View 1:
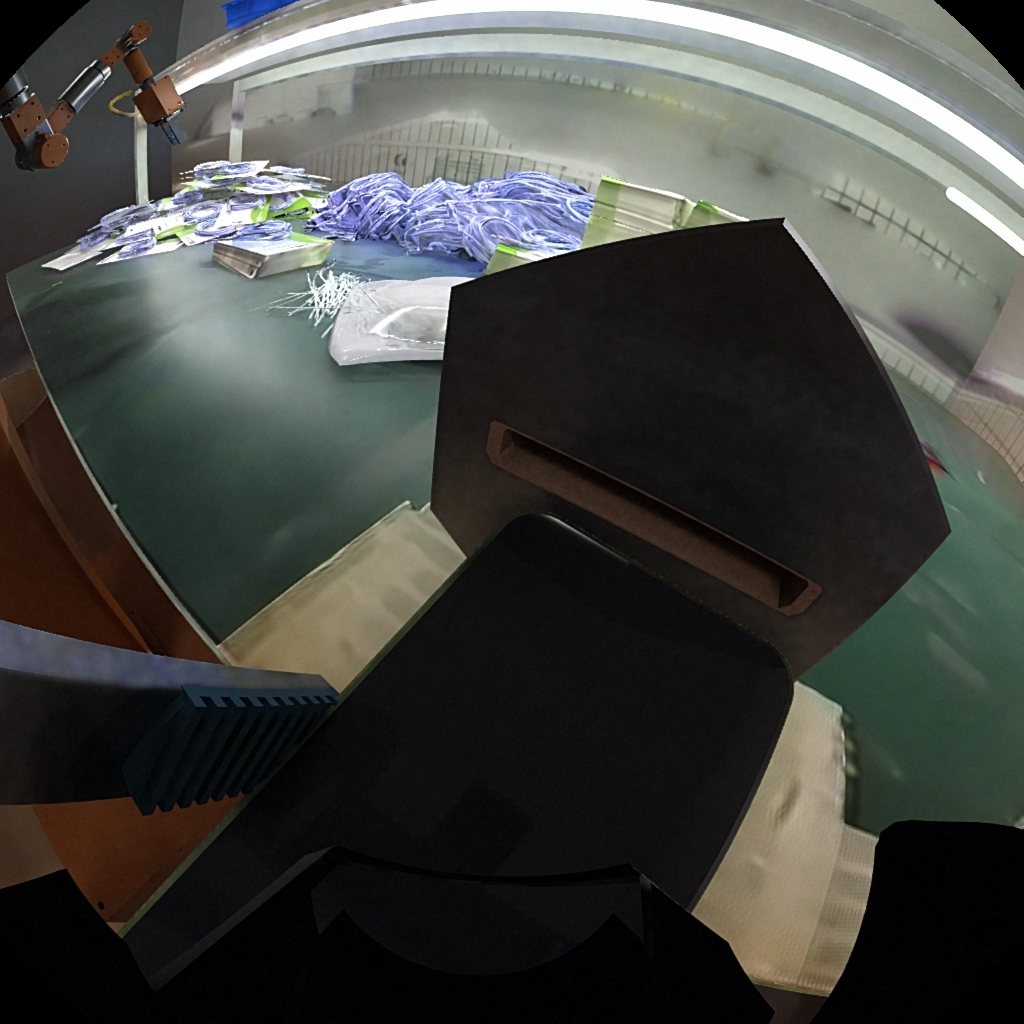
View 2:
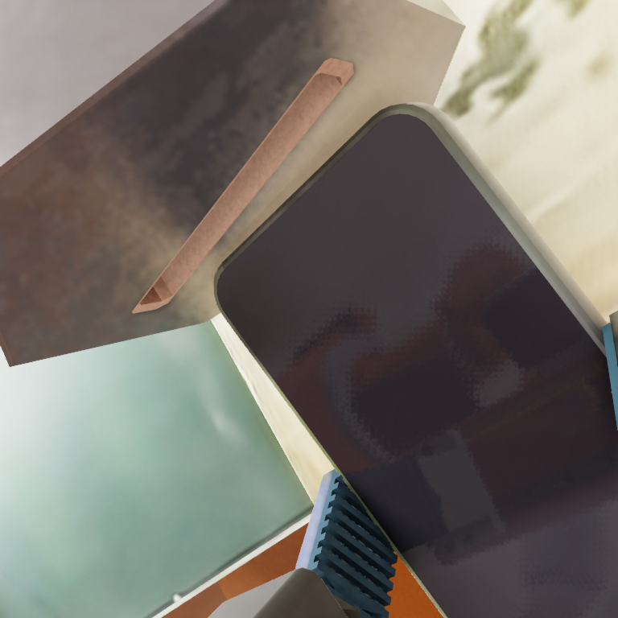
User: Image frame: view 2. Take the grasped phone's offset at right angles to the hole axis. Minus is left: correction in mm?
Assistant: -14.7 mm

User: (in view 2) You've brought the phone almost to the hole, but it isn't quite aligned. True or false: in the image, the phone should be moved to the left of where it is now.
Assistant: True

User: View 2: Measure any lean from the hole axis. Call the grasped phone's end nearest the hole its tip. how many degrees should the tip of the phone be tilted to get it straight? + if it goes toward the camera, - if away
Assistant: -12.1°

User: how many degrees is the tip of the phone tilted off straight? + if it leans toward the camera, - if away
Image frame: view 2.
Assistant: +12.1°

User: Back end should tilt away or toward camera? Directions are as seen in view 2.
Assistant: toward

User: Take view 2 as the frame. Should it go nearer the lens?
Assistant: Yes

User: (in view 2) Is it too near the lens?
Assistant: No
